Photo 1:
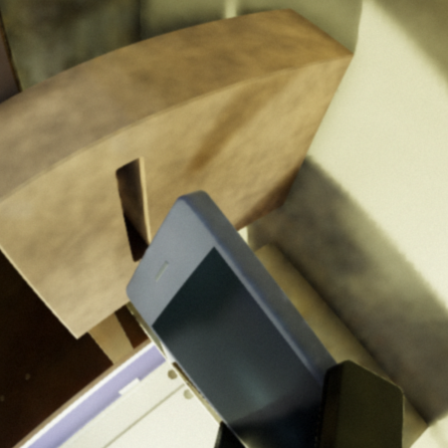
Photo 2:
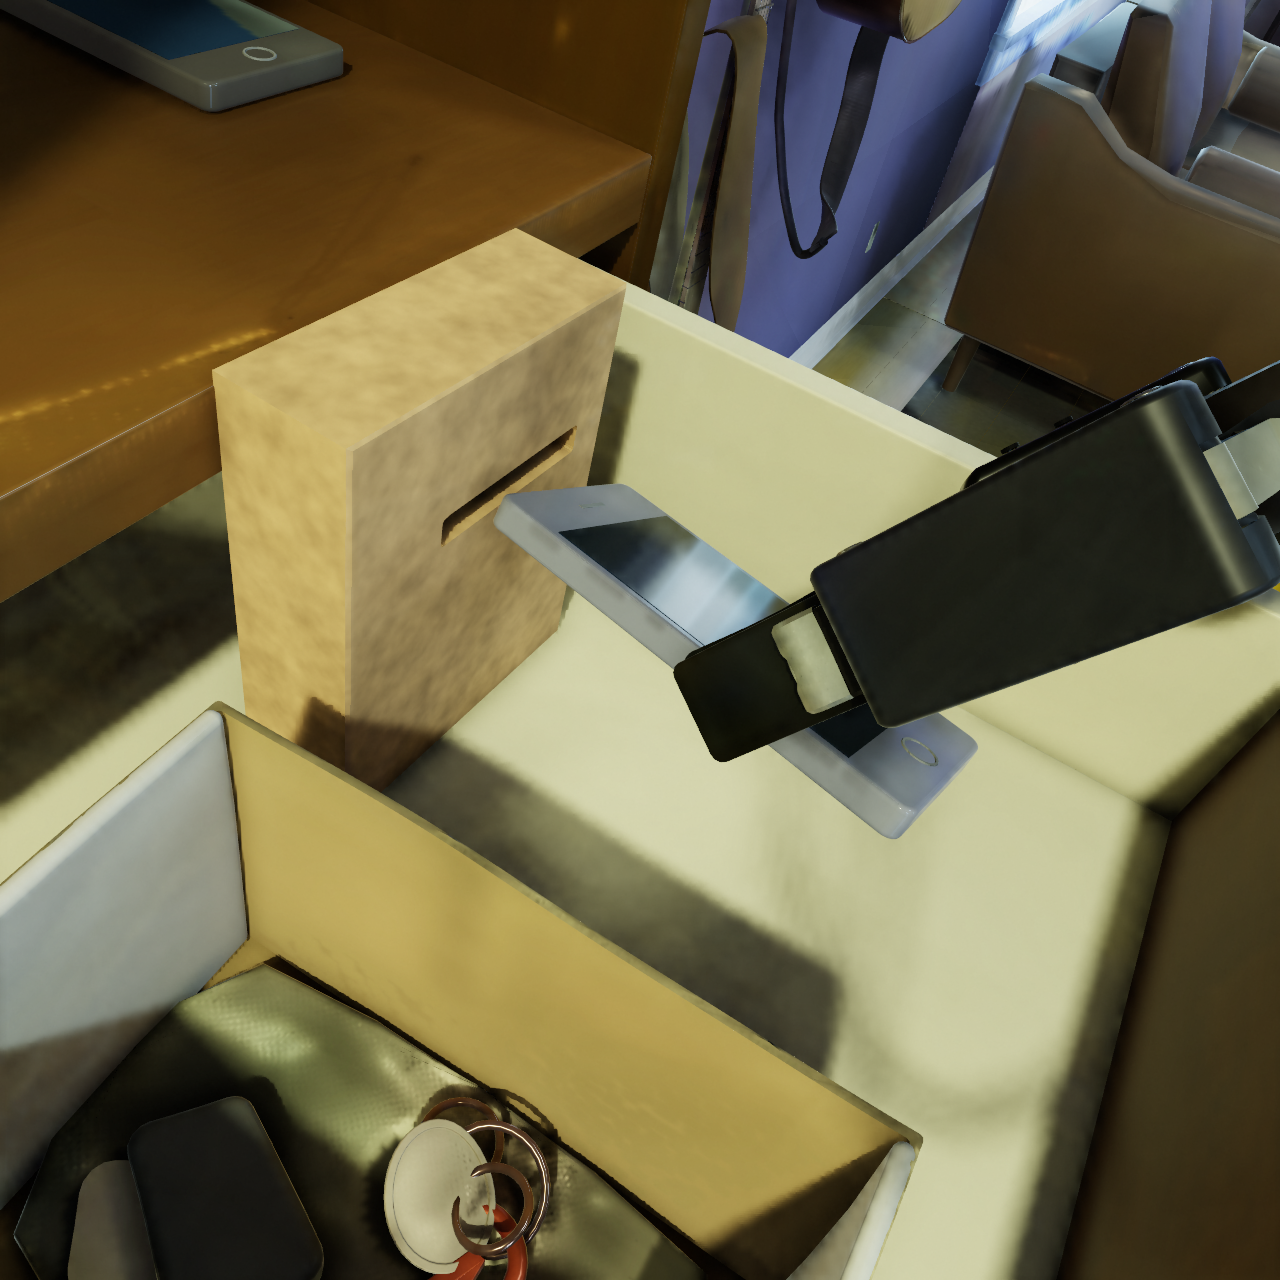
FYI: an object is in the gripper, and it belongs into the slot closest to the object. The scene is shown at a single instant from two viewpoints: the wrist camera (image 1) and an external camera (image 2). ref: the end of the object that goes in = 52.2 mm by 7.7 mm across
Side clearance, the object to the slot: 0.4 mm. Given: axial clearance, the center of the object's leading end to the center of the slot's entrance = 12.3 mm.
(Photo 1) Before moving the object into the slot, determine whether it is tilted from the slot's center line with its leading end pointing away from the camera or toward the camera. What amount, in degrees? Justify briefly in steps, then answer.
If it were straight, the object would be seen about 64° from end-on
It's seen about 73° from end-on
Its back end leans 73 - 64 = 9° away from the camera, so its leading end points toward the camera
Answer: Toward, 9 degrees

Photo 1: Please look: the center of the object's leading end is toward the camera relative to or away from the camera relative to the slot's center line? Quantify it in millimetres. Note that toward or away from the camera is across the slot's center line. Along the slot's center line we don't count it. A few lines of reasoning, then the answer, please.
Photo 1: leading end at (154,243), slot at (136,218)
Photo 2: leading end at (560,499), slot at (512,482)
Let g be the gap along the axis, d the offset away from photo 1's camera, and s the offset to the right in photo 1
s ≈ -0.4 mm
In photo 1 it looks 9.4 mm out along the axis: 0.86 g + 0.51 d = 9.4
In photo 2 it looks -2.2 mm across the axis (down is positive): 0.84 d + 0.54 s = -2.2
Solving: g = 12.3 mm, d = -2.4 mm
Answer: Toward, 2.4 mm

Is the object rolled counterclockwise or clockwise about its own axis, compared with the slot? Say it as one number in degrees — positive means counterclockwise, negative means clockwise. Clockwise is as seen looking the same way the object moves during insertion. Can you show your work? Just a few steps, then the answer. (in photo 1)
Across its leading end, its midline runs from (145,248) to (164,239)
Matched to the slot, that would run from (144,250) to (165,237)
So it's rolled about 22° clockwise
Answer: -22

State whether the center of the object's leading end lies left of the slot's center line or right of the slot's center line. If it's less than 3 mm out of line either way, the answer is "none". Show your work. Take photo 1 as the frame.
Leading end at (154,243), slot at (136,218)
Gap along the axis ≈ 12.3 mm
Pushed straight in, it lands at (133,216)
Its miss has a component of 1.2 px left
Scale that way ≈ 3.27 px/mm
Offset = 1.2 / 3.27 = 0.4 mm
Answer: none

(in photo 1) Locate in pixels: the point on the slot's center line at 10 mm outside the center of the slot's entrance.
(153,240)

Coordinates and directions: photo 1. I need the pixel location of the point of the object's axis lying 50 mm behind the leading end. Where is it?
(257,378)

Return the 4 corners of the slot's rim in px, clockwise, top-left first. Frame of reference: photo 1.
(114,170), (143,155), (152,251), (133,263)

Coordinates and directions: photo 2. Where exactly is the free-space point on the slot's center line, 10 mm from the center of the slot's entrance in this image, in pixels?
(546,501)

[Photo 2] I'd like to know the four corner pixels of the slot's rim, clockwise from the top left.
(443,519), (577,423), (572,450), (440,548)

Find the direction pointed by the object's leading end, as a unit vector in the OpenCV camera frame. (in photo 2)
[-0.74, -0.59, 0.34]

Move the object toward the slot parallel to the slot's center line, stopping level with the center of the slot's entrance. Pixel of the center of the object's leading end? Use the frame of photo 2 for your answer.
(518,475)
